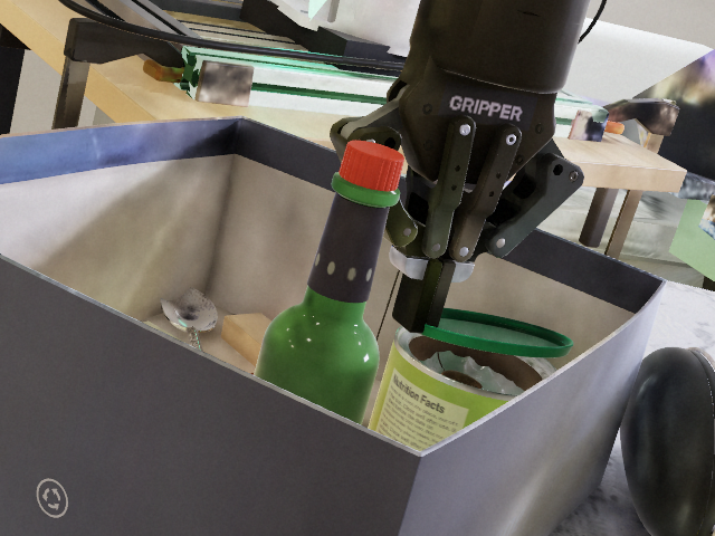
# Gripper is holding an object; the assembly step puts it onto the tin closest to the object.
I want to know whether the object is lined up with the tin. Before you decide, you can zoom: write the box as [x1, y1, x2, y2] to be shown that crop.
[320, 190, 610, 480]
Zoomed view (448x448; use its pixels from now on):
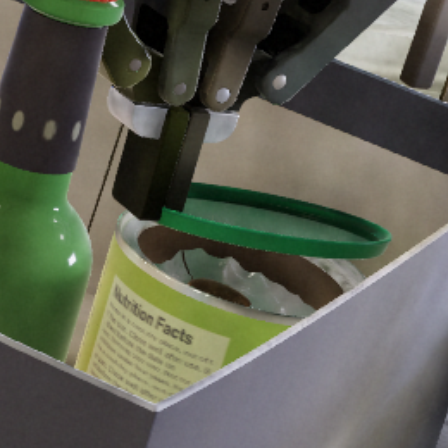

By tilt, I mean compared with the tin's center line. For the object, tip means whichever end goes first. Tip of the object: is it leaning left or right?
Right.

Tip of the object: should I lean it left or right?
Left.

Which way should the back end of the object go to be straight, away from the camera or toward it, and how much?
Toward the camera, 10 degrees.

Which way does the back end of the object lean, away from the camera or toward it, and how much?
Away from the camera, 10 degrees.
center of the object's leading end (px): [253, 227]
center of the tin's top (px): [245, 257]
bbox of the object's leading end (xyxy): [123, 197, 384, 260]
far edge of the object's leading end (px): [261, 210]
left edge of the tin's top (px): [117, 216]
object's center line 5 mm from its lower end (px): [256, 212]
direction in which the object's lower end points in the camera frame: [-0.17, 0.98, 0.12]
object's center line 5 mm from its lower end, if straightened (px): [258, 213]
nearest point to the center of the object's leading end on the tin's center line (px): [254, 229]
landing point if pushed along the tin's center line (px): [244, 255]
